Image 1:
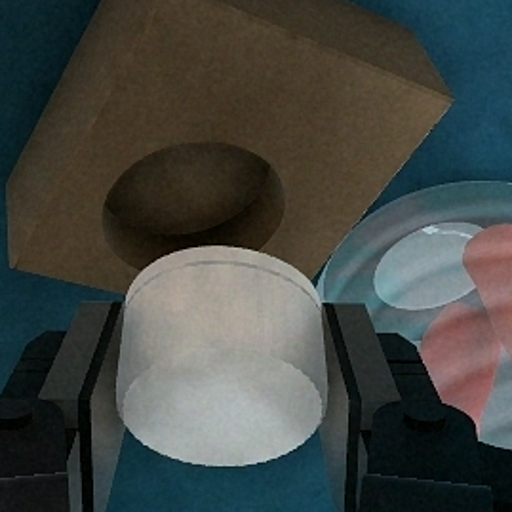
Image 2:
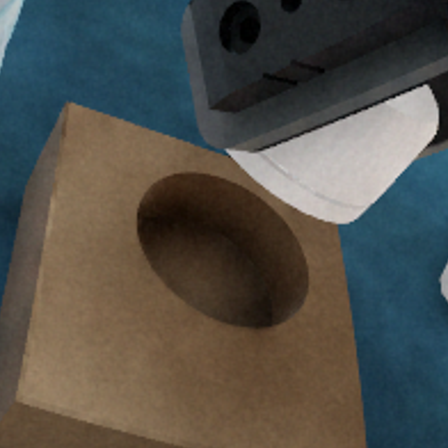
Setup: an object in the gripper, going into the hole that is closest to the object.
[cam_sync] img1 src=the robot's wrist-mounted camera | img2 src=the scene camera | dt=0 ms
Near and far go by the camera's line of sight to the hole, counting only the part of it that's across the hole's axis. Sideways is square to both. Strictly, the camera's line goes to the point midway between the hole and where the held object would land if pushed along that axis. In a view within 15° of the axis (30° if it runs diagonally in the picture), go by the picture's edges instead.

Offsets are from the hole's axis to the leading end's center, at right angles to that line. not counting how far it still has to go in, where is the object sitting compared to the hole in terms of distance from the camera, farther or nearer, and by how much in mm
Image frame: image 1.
farther, 2.3 mm

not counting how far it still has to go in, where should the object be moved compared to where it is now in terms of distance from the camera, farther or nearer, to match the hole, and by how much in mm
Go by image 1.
nearer, 2.3 mm

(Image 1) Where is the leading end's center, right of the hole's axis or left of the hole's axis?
right

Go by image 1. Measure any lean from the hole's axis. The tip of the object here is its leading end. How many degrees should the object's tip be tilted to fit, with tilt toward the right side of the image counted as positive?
-10.9°

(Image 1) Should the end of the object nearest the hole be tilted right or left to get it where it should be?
left
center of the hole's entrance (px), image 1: (195, 213)
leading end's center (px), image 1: (223, 310)
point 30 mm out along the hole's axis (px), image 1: (226, 340)
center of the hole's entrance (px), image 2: (226, 246)
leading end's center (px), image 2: (280, 147)
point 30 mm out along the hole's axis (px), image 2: (319, 118)
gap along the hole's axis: 21.9 mm
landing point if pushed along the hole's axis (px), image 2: (215, 236)
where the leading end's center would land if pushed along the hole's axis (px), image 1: (200, 221)
